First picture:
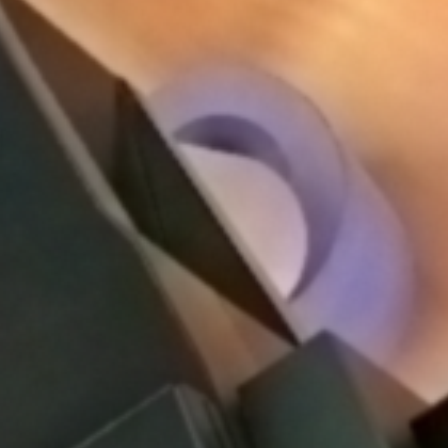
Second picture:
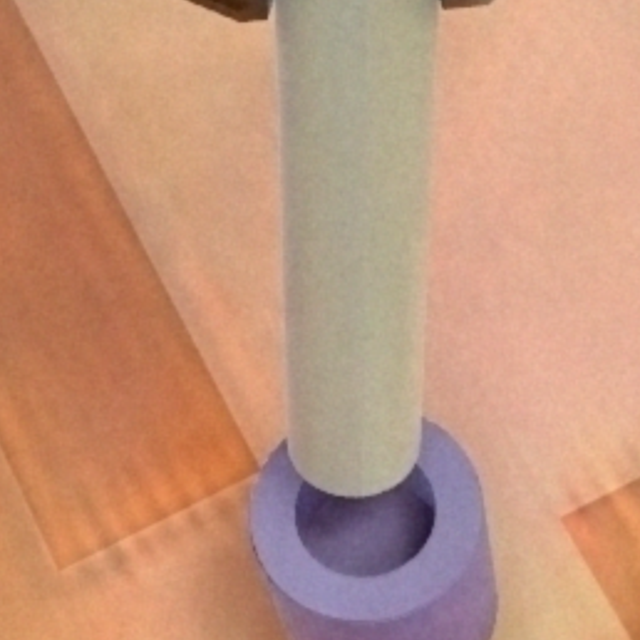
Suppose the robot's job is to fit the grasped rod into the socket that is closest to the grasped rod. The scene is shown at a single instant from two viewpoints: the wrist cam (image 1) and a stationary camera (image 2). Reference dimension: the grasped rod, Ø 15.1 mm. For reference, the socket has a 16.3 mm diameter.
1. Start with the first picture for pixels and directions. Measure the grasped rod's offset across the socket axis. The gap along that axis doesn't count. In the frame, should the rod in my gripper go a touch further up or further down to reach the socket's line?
up
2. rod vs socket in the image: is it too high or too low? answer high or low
low
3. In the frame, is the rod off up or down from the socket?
down
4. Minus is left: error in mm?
2.6 mm
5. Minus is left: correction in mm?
-2.6 mm
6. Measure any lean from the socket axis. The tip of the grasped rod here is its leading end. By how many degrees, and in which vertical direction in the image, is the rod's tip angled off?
14.1° up
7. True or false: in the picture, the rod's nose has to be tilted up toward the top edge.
False
